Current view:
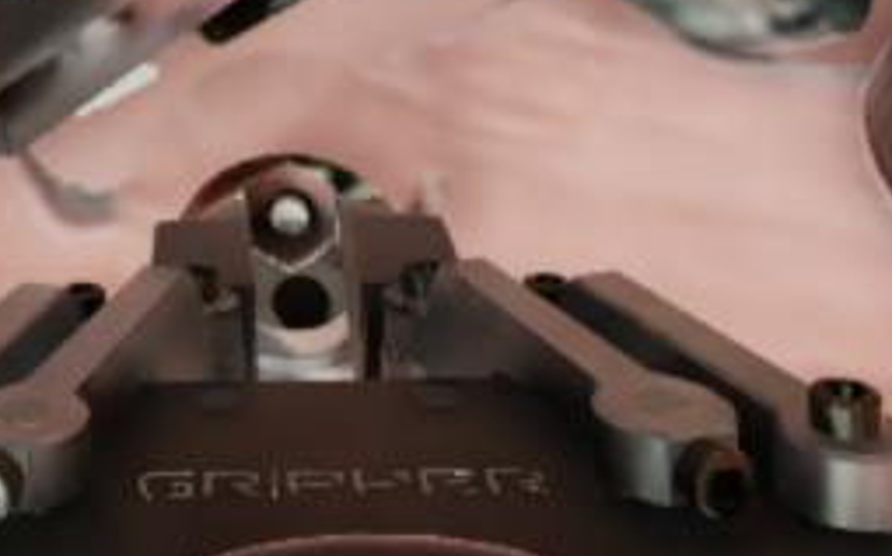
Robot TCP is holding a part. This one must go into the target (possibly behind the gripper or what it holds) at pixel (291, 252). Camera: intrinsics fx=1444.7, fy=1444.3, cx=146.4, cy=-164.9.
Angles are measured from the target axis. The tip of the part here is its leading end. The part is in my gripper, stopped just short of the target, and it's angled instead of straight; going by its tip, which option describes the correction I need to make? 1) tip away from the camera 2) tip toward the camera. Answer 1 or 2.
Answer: 2

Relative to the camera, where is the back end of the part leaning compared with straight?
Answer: Toward the camera

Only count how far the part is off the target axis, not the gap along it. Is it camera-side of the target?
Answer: No.

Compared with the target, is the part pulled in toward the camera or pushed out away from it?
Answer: Pushed out
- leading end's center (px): (288, 220)
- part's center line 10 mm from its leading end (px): (290, 214)
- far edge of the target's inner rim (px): (293, 181)
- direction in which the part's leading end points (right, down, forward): [0.07, 0.35, 0.93]
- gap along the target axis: 3.6 mm
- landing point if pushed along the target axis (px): (288, 232)
